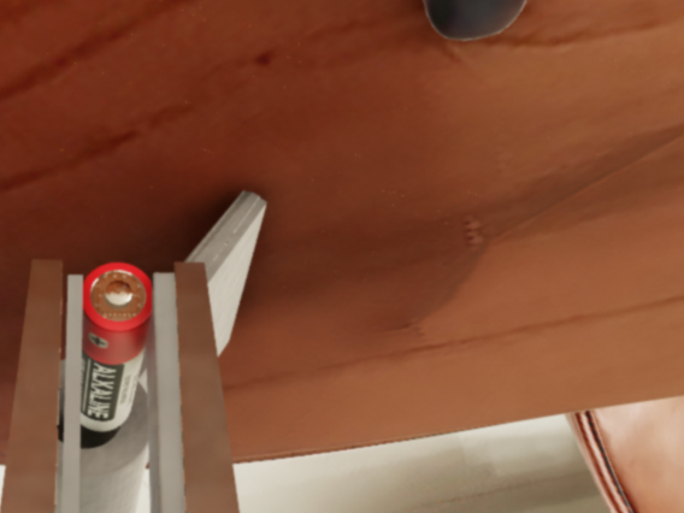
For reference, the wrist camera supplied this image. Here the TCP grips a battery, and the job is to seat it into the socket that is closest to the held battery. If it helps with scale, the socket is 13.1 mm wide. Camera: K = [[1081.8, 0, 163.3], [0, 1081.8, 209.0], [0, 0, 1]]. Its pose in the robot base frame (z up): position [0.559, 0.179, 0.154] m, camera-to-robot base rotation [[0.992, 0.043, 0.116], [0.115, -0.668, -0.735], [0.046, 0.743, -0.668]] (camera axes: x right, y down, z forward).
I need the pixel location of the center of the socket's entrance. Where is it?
(84, 414)
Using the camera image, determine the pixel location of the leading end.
(101, 403)
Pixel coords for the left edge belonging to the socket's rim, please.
(46, 410)
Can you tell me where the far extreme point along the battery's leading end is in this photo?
(104, 374)
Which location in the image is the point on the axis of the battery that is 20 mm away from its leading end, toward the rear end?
(108, 359)
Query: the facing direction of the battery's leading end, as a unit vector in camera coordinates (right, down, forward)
[-0.10, 0.49, 0.87]
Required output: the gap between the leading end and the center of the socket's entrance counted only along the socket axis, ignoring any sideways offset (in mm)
4.0
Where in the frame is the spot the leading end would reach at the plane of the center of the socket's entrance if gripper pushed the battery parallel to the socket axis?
(99, 415)
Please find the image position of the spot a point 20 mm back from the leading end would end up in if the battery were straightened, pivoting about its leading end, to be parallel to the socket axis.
(110, 334)
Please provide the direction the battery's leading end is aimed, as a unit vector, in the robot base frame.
[0.02, -0.98, -0.22]
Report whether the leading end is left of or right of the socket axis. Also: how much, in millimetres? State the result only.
2.6 mm right
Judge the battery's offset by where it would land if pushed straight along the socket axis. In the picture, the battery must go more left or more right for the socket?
More left
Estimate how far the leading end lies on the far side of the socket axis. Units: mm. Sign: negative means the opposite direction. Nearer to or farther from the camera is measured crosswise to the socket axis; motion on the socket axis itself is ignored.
0.2
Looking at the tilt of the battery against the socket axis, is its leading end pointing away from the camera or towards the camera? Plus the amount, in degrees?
13° away
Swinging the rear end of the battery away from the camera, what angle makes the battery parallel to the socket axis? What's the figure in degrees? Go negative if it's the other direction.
13
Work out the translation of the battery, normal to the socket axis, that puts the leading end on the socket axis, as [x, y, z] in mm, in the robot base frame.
[-2.6, 0.0, -0.1]
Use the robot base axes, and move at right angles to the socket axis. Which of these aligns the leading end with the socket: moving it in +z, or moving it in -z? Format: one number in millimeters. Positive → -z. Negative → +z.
0.1
